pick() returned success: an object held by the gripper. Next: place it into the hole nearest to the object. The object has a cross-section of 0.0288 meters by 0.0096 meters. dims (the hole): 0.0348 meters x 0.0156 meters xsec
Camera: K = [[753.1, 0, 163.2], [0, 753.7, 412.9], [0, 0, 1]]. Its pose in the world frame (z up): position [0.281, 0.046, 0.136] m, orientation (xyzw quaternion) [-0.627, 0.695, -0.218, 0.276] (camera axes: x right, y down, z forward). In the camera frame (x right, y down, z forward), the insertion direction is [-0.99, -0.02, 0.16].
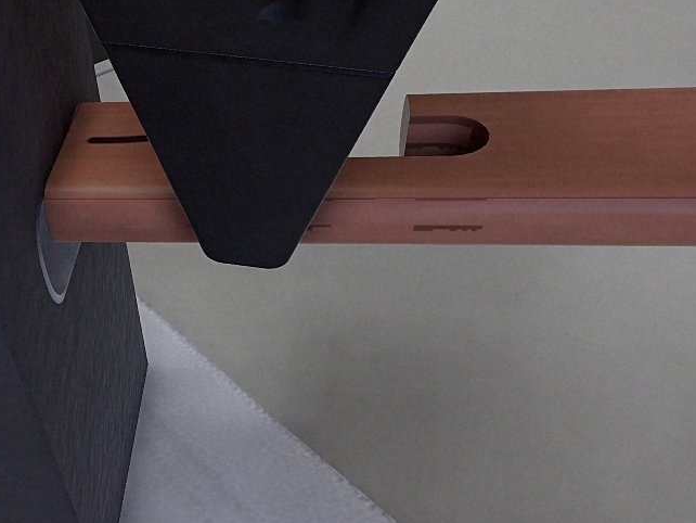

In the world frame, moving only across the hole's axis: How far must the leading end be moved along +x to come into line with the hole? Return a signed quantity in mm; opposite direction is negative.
0
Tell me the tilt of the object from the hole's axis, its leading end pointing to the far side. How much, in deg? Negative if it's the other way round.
1
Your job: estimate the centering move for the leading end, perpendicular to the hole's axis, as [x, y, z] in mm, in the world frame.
[-0.4, 0.1, -5.1]
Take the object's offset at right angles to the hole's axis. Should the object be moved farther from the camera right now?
Yes
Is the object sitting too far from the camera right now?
No
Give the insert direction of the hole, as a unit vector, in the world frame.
[0.18, 0.98, 0.00]
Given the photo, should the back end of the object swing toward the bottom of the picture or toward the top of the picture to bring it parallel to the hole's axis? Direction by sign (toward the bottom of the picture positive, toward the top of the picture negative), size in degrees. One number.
-1
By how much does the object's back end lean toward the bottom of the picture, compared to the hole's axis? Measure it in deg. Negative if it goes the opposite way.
1
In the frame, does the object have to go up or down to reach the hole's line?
It has to go down in the frame.
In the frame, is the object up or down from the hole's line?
It's up from the line in the frame.
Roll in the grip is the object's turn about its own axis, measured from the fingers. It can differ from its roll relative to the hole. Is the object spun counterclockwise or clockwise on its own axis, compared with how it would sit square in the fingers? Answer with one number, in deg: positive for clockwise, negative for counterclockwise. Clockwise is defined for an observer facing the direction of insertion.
0
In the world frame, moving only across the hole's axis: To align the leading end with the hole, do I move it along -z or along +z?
-z
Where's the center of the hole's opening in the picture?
[70, 199]
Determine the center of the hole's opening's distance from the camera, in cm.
12.5 cm
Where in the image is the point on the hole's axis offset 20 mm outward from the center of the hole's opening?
[195, 196]
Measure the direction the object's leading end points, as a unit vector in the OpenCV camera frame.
[-0.98, -0.05, 0.18]
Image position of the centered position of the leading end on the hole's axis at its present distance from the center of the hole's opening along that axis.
[76, 199]
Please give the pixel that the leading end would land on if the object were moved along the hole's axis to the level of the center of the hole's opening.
[64, 169]
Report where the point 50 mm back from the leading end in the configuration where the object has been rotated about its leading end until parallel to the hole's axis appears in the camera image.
[408, 158]
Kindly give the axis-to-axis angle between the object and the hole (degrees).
2°
